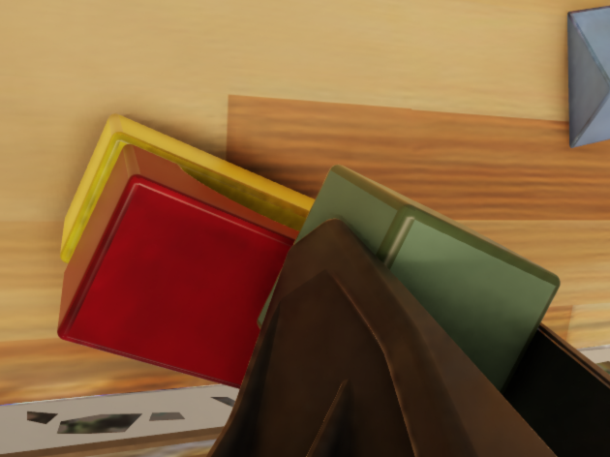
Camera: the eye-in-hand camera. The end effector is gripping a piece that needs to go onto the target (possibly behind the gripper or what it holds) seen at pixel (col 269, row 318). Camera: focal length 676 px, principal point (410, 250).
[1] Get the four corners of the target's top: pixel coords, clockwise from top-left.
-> (132, 172), (440, 300), (372, 429), (53, 340)
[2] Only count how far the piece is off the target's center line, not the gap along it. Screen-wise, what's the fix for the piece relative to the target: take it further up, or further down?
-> Take it further down on the screen.
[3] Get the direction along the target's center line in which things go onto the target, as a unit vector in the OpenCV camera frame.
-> [-0.41, -0.30, 0.86]
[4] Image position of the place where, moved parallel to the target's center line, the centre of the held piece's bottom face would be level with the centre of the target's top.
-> (350, 258)
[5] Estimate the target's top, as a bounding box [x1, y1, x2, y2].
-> [53, 172, 440, 429]
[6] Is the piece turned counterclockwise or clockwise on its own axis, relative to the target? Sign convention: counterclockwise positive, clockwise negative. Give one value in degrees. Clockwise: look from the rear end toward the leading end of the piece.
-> 0
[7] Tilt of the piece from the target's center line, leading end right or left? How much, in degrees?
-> left, 1°
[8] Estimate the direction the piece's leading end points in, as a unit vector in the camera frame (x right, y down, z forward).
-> [-0.43, -0.30, 0.85]
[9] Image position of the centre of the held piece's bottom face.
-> (365, 272)
